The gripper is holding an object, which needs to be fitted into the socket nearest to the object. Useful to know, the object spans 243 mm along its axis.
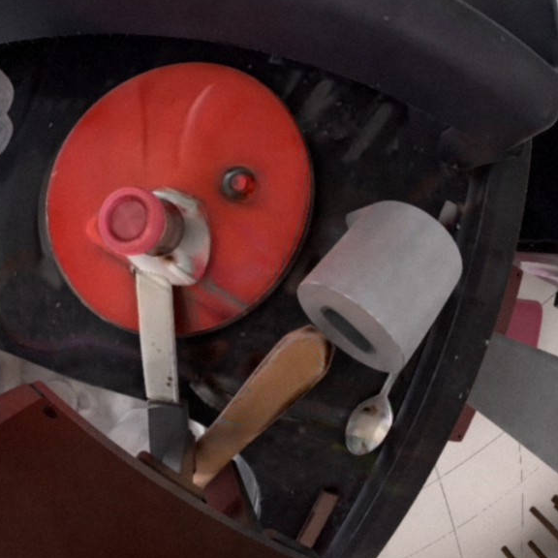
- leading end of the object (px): [323, 334]
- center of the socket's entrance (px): [347, 330]
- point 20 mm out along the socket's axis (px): [321, 363]
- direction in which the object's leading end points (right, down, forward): [0.67, -0.74, -0.07]
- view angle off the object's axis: 88 degrees
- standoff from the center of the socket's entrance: 5.6 mm
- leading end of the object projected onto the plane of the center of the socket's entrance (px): [330, 326]
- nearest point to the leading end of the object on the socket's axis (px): [340, 339]

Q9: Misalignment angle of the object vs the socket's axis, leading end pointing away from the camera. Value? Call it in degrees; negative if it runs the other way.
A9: -14

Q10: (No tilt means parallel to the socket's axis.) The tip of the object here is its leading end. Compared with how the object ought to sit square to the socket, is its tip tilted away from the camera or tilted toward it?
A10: Toward it

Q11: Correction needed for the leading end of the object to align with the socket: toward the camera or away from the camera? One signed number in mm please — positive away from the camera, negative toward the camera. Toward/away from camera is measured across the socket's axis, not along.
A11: -10.8

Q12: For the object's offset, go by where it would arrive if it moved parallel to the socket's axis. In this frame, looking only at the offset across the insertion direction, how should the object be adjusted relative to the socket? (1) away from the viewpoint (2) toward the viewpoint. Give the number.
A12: 2

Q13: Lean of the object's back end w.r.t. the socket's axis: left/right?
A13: left

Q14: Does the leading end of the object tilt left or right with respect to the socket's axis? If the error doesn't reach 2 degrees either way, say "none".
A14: right
